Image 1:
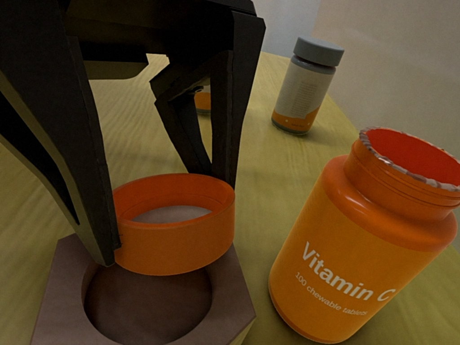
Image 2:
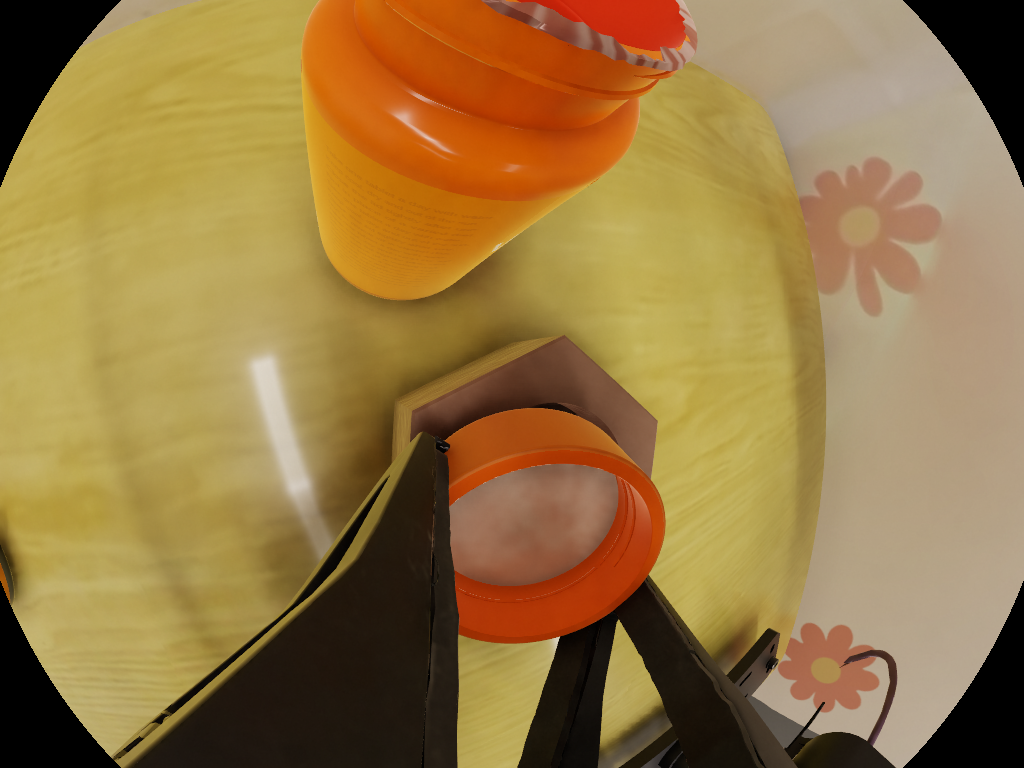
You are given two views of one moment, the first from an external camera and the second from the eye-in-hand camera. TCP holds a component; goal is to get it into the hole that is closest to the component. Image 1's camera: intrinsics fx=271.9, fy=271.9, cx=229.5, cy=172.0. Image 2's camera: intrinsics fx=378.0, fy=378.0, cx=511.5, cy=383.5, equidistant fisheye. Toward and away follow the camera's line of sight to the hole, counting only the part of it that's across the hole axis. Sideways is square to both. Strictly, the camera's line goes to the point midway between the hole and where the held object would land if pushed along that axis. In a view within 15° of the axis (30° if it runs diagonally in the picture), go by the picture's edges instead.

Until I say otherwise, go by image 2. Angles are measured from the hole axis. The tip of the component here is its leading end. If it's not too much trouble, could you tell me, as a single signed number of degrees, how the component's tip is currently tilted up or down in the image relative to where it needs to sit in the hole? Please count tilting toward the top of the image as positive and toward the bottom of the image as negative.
+20°
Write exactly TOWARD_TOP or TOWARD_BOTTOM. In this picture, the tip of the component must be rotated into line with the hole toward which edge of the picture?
TOWARD_BOTTOM
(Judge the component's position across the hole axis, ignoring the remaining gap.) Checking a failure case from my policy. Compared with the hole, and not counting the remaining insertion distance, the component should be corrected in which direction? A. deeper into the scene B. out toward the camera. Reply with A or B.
A
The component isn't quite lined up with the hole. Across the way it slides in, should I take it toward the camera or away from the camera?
away
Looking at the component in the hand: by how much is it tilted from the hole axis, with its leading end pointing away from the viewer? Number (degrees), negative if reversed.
+2
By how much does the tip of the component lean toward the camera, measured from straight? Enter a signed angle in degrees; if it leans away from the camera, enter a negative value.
-2°
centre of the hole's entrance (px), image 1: [154, 275]
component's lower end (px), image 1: [174, 235]
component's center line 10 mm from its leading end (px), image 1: [172, 214]
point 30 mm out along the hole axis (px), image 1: [159, 224]
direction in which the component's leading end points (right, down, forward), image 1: [0.00, 0.94, 0.34]
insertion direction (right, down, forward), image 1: [-0.22, 0.79, 0.58]
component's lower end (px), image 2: [523, 510]
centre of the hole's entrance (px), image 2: [550, 498]
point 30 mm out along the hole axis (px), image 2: [625, 540]
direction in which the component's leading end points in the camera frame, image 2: [-0.16, -0.29, 0.94]
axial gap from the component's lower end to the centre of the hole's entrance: 1.05 cm
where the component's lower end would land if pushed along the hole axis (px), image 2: [504, 496]
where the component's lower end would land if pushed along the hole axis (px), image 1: [171, 251]
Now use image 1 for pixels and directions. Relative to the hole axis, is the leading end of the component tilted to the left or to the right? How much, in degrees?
right, 10 degrees
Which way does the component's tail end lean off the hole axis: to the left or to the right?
left
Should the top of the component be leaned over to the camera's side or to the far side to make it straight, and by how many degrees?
To the camera's side, 18 degrees.
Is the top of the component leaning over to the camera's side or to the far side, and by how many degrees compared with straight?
To the far side, 18 degrees.
